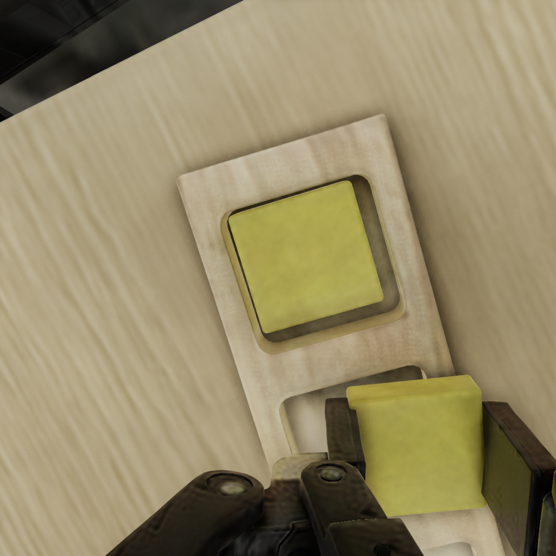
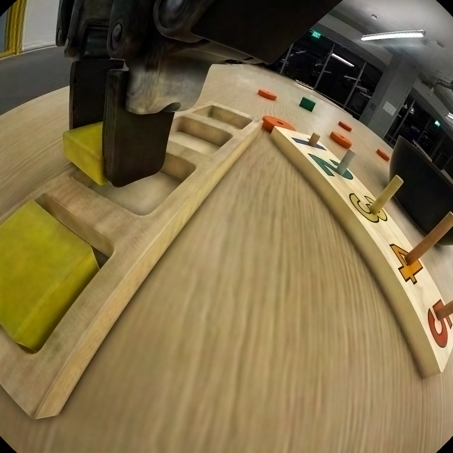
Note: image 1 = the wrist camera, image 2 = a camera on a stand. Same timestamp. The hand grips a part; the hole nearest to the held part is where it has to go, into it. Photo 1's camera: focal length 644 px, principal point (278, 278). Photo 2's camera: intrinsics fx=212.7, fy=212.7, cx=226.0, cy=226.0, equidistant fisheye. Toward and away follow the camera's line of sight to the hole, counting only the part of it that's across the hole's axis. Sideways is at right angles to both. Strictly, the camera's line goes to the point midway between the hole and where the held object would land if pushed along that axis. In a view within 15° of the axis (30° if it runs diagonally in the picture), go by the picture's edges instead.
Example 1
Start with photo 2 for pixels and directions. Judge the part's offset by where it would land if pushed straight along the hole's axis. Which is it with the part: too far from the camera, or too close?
Too far from the camera, 7 mm.

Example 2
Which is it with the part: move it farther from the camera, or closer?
Move it closer to the camera, 7 mm.

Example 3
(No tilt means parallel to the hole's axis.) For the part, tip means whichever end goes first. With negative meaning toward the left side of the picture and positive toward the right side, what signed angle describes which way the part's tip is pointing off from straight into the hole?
-2°

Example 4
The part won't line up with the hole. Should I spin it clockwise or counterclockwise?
Spin it 10° counterclockwise.

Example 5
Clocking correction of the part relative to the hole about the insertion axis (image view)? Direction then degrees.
CCW 10 deg

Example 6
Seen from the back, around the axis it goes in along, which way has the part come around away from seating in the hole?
Clockwise

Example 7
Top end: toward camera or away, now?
away

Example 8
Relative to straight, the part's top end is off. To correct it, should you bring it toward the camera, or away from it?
toward

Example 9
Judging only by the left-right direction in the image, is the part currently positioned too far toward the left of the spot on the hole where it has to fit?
Yes

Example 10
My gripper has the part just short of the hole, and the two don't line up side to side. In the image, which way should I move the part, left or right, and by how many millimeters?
Right, 9 mm
